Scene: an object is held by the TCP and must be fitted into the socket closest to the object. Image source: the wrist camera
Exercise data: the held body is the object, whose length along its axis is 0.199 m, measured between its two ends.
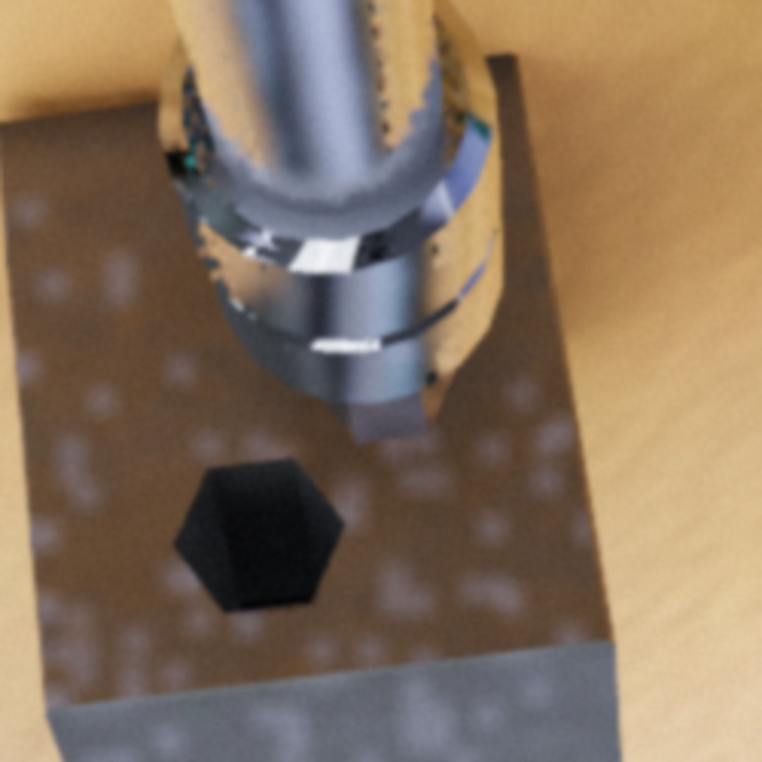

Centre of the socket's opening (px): (259, 534)
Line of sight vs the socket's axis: 23 degrees
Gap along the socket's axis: 16.2 mm

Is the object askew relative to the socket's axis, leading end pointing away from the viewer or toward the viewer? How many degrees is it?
11 degrees away

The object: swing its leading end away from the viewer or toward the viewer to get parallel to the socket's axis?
Toward
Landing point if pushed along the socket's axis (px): (405, 513)

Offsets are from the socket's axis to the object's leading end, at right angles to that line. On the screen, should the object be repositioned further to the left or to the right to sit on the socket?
It should be repositioned further to the left.

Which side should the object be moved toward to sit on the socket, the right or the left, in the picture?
left
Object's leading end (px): (384, 382)
